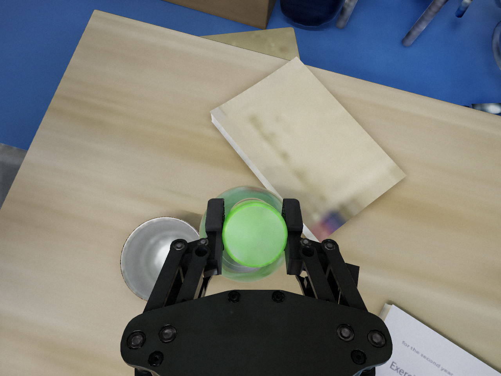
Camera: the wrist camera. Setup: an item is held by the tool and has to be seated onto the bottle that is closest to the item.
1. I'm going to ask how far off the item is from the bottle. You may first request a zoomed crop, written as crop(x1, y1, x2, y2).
crop(180, 160, 310, 290)
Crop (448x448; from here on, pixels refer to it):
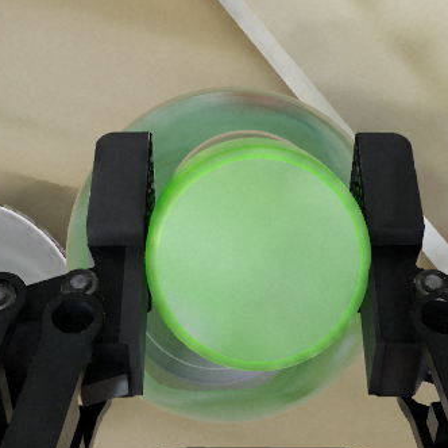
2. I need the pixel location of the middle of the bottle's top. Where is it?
(247, 210)
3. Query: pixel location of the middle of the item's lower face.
(253, 242)
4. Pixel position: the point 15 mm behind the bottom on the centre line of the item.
(255, 255)
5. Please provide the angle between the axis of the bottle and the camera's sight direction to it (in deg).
8.9°
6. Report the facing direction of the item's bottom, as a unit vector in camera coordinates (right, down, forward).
[-0.01, 0.01, 1.00]
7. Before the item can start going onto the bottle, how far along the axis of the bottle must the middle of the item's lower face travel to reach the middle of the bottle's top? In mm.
Hard to tell from nearly end-on: probably 2 to 21 mm. A side view would help.
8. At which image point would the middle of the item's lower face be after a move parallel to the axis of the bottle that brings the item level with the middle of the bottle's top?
(251, 247)
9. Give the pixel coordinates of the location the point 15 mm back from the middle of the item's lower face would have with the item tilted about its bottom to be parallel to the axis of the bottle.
(257, 227)
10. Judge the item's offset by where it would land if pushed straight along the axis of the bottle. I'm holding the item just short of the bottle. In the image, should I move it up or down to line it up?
up
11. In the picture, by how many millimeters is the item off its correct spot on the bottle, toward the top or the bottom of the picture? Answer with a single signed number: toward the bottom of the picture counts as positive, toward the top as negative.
+5.4 mm
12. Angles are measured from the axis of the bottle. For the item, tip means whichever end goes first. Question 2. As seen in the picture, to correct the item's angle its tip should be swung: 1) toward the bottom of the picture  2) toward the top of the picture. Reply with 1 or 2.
1
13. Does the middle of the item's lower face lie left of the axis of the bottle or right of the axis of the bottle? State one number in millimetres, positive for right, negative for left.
+0.6
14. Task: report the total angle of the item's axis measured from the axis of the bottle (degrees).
13.9°
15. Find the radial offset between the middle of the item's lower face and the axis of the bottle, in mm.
5.4 mm
